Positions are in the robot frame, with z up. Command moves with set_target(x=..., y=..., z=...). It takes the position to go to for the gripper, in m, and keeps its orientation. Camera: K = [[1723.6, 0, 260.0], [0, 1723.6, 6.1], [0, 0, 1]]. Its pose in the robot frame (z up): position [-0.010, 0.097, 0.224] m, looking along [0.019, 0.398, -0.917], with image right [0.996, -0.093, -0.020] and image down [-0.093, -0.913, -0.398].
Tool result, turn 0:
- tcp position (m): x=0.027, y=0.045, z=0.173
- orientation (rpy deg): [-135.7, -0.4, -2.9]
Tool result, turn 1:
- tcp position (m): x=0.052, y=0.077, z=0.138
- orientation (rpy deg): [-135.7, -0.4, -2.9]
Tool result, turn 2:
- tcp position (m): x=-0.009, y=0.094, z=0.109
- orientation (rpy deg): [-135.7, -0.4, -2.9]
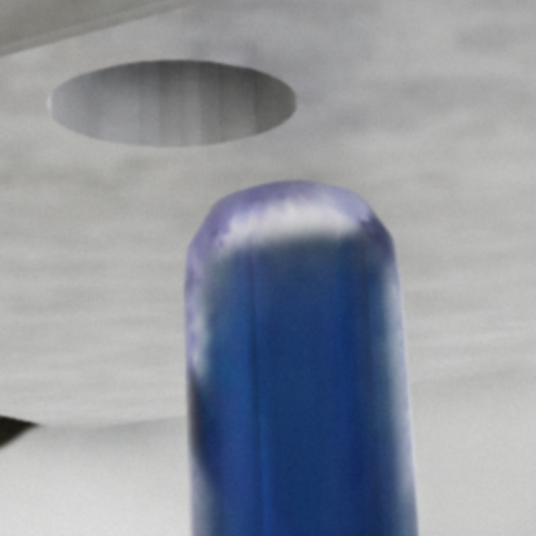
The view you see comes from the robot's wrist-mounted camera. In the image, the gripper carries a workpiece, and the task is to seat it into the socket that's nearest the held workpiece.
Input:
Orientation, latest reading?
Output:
[-135.7, -0.4, -2.9]
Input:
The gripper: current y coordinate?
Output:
0.094
